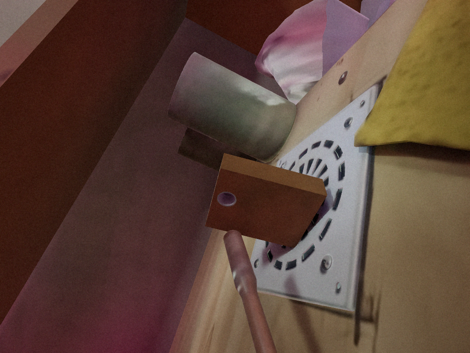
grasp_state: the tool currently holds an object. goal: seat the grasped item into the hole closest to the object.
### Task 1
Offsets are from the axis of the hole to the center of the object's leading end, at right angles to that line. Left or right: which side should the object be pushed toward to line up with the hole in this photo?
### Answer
left

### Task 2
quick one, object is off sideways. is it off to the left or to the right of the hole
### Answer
to the right

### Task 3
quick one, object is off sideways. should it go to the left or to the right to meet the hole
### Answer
to the left

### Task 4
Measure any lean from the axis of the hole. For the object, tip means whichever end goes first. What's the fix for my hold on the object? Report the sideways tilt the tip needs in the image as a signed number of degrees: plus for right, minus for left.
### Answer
17°

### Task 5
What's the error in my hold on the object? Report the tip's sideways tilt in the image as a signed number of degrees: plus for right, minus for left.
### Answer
-17°

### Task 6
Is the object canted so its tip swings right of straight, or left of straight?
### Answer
Left

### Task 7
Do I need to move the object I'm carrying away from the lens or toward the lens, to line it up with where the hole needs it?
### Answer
I need to move it toward the lens.

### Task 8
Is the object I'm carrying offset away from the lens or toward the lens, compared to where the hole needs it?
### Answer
It's offset away from the lens.

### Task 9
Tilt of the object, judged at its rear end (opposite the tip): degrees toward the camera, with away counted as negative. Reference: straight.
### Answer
7°

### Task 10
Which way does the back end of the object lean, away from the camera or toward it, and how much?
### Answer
Toward the camera, 7 degrees.

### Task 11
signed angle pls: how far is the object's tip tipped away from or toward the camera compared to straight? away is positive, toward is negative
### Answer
+7°
